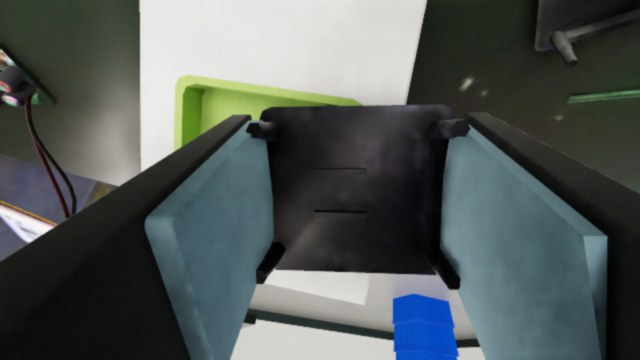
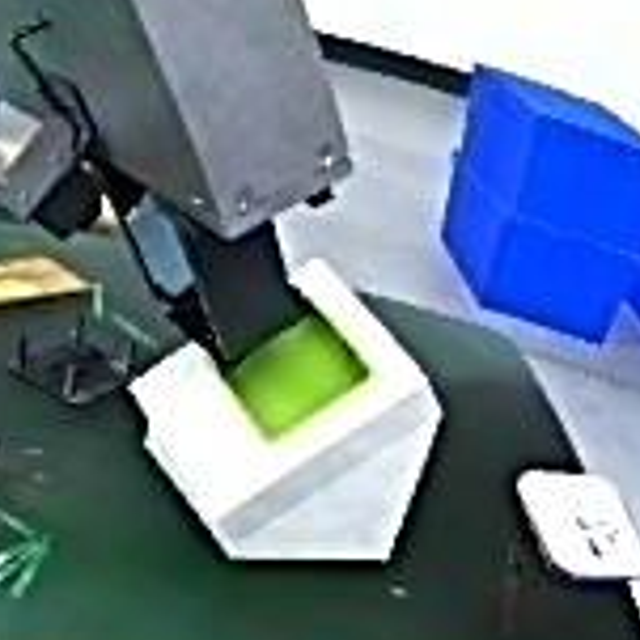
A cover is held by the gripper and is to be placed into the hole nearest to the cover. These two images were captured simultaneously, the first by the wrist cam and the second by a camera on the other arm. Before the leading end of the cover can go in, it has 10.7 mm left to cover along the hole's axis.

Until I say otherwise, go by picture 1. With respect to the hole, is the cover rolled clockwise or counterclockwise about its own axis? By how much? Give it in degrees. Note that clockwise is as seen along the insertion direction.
9 degrees counterclockwise
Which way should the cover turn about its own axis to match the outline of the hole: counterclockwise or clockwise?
Clockwise
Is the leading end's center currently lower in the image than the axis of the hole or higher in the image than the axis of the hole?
Lower
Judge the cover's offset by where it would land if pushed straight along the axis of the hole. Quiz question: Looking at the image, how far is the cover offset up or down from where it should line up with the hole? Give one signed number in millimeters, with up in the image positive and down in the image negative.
-1.2 mm
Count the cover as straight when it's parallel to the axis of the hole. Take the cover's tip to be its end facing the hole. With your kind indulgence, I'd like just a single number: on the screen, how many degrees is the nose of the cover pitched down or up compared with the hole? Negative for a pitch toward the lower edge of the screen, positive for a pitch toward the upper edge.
-5°
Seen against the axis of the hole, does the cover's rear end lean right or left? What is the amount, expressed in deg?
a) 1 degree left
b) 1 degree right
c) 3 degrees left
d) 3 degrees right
d
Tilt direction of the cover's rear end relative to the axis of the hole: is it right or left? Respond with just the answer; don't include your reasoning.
Right
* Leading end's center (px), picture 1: (353, 190)
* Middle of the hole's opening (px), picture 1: (259, 173)
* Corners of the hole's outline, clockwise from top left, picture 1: (182, 82), (357, 107), (332, 258), (179, 227)
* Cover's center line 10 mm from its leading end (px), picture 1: (353, 198)
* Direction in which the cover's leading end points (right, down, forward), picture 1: [0.10, -0.14, 0.99]
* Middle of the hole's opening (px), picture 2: (287, 365)
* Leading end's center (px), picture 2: (234, 307)
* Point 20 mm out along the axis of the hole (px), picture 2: (265, 331)
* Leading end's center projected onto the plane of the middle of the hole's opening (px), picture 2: (246, 325)
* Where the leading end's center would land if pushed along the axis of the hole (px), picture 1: (354, 180)
